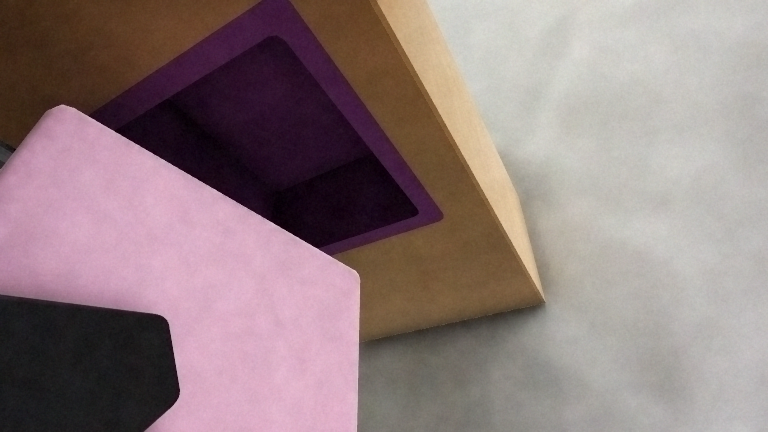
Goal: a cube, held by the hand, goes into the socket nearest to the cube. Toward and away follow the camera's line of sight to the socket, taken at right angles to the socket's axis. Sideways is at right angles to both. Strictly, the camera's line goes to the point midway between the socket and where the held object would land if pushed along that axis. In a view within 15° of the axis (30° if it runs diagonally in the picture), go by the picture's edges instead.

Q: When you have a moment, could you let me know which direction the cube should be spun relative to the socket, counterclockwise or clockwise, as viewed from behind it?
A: Clockwise

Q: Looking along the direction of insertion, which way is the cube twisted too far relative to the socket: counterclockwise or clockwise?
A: counterclockwise

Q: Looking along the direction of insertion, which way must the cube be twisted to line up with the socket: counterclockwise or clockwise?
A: clockwise

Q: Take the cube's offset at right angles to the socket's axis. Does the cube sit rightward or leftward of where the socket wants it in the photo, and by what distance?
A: Leftward, 17.1 mm

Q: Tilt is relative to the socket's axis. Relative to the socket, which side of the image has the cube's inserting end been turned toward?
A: Left

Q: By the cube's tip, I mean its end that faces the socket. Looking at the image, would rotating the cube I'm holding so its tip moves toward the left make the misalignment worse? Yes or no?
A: Yes
